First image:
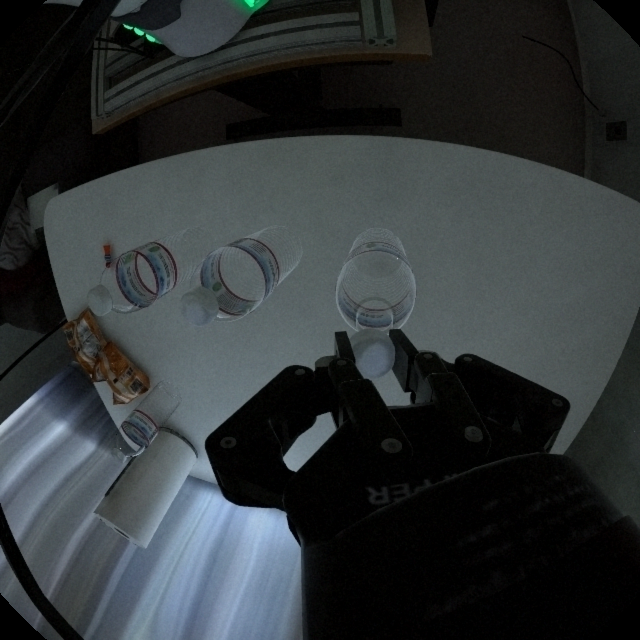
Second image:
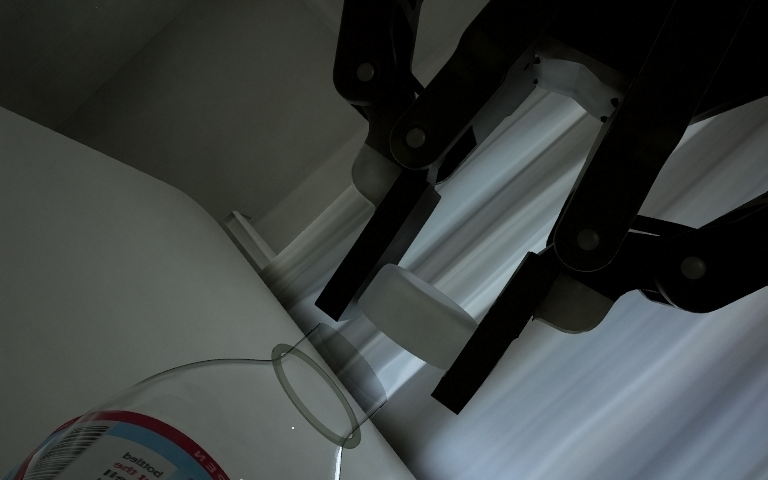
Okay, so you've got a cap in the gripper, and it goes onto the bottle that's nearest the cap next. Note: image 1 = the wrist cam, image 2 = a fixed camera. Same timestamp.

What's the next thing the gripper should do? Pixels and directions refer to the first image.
Swing the cap's tail end 13° to the left and 6° further from the camera, pivoting on its leading end. Shift the cap 2.3 mm to the right and 10.8 mm nearer to the camera. Then guide it straight on.
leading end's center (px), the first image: (368, 350)
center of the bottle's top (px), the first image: (374, 325)
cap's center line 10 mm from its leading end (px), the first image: (372, 358)
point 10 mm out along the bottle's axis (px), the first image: (374, 333)
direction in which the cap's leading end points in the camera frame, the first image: [-0.03, -0.35, 0.94]
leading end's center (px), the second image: (405, 333)
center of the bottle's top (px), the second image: (352, 361)
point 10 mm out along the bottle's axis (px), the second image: (386, 331)
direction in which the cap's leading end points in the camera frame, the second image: [-0.56, 0.82, 0.08]
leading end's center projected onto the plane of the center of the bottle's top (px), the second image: (369, 365)
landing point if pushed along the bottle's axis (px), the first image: (369, 340)
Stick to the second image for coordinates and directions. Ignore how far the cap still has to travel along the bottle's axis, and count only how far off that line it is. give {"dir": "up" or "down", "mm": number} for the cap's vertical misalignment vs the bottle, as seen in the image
{"dir": "down", "mm": 3.2}
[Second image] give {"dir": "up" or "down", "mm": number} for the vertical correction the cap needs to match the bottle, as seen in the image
{"dir": "up", "mm": 3.2}
